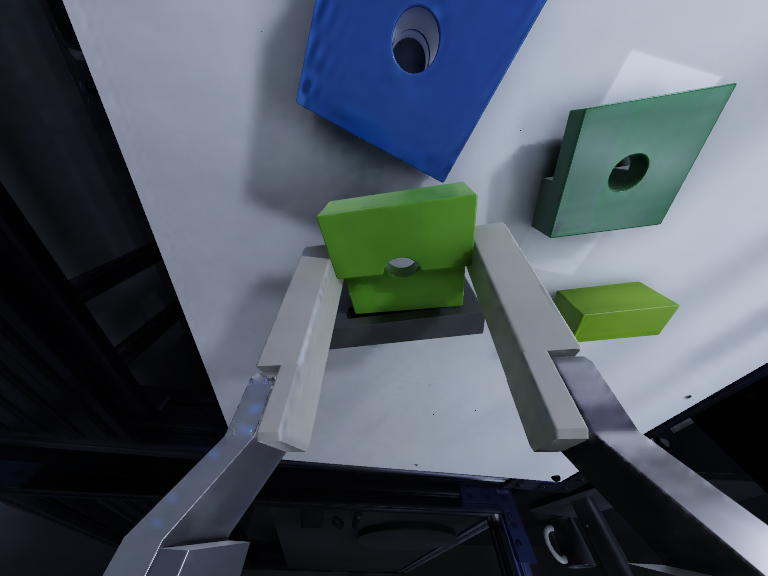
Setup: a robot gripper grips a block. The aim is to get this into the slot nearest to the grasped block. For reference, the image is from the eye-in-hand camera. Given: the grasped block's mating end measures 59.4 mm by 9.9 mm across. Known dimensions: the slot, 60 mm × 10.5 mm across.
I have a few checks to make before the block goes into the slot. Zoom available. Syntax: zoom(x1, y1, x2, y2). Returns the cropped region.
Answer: zoom(260, 160, 490, 390)
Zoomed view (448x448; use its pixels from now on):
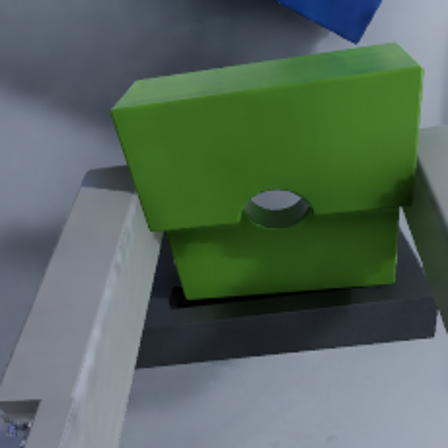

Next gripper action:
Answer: Tilt the block's rear end 2° away from the camera, pivoting on its leading end. Turn it 3° counterclockwise, as seen from its rear end. Shift the block 5.5 mm left. Then slide it straight in.

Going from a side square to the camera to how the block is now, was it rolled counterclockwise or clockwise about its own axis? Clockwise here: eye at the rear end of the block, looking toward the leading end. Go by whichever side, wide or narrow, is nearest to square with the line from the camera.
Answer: Clockwise

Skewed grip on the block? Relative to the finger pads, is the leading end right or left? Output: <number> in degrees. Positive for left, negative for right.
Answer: 0
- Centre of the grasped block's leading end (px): (286, 281)
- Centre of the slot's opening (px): (268, 286)
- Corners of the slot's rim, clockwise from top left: (172, 287), (367, 263), (376, 285), (167, 310)
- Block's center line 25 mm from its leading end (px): (277, 208)
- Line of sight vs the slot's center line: 51°
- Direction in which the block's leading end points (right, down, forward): [0.15, 0.80, 0.58]
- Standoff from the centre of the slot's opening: 1.4 mm
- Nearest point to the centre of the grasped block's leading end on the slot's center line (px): (268, 283)
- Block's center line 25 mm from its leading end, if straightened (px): (277, 206)
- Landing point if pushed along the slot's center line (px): (287, 284)
